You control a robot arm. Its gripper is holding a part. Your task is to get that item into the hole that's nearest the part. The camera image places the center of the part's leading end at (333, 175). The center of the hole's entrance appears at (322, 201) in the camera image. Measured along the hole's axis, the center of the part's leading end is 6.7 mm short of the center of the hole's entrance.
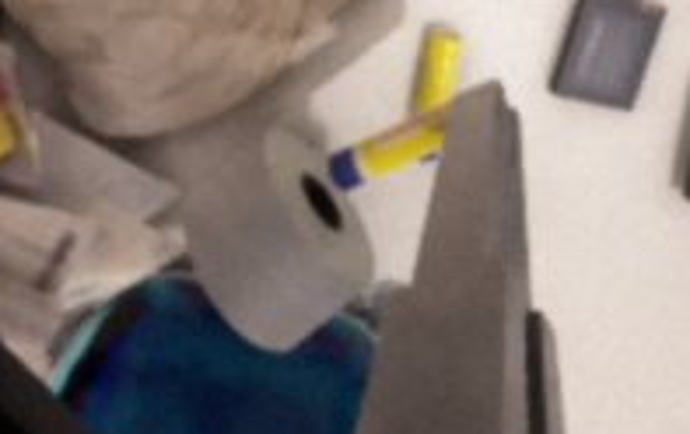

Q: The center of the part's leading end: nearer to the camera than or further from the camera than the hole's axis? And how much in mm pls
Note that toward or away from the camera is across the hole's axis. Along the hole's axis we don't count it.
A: Can't tell exactly from this view: somewhere between 3 mm nearer and 9 mm further. A closer look or another angle would help.

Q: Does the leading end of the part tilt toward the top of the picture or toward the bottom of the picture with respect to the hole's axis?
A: up

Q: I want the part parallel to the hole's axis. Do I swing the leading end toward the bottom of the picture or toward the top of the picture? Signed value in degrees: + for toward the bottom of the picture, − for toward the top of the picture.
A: 13
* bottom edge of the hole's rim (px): (339, 227)
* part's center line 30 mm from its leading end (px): (434, 129)
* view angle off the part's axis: 64°
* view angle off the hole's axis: 72°
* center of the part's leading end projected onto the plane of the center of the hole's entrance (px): (312, 191)
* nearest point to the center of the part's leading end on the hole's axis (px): (342, 185)
